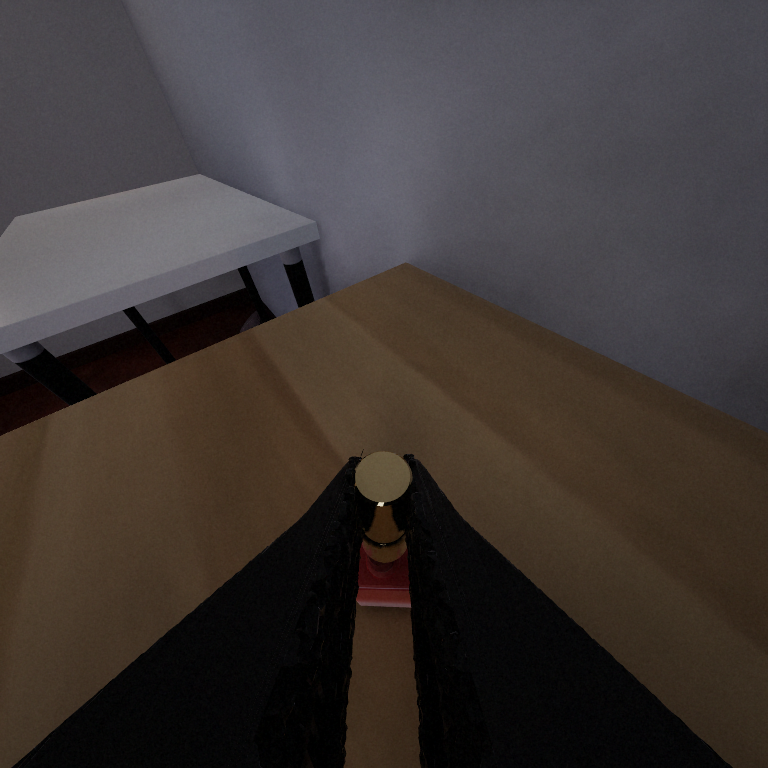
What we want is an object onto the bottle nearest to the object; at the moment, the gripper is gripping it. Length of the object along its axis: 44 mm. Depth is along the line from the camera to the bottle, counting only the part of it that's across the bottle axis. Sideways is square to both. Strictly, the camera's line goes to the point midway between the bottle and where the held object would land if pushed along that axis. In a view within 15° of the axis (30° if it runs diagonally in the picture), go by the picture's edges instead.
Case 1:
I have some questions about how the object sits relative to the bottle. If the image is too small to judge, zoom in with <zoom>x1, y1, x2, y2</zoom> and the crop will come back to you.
<zoom>320, 470, 440, 590</zoom>
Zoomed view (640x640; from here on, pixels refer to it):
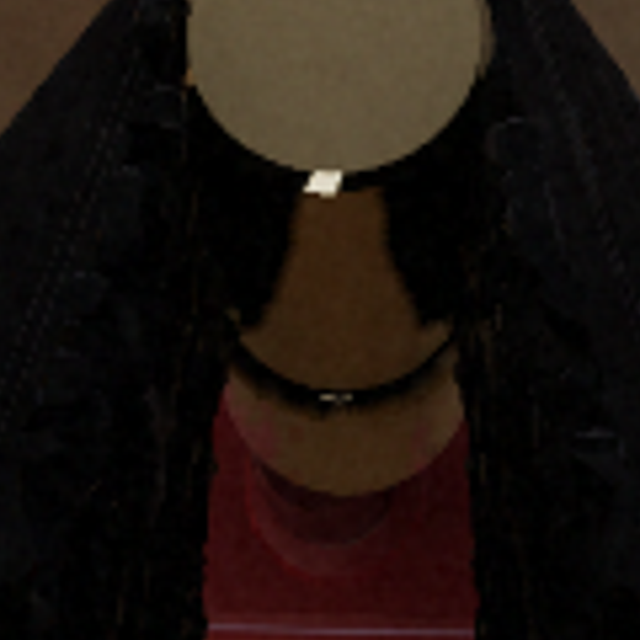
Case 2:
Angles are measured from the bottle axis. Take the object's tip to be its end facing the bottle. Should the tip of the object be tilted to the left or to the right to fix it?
The tip should be tilted to the right.
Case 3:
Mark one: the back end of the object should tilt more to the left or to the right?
left
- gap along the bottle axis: 18.7 mm
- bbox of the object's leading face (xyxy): [218, 219, 476, 494]
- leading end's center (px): (347, 349)
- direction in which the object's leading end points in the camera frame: [0.02, 0.70, 0.71]
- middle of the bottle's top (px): (320, 435)
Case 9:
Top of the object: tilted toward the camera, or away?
Toward
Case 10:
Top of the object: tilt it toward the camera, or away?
Away
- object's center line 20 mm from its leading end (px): (342, 228)
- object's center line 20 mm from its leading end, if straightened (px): (310, 228)
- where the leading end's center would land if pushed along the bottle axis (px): (373, 435)
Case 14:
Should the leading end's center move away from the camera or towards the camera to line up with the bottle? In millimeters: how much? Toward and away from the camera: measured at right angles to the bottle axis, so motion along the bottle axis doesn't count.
1.5 mm away
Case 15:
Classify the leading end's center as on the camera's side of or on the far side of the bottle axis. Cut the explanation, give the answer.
camera's side
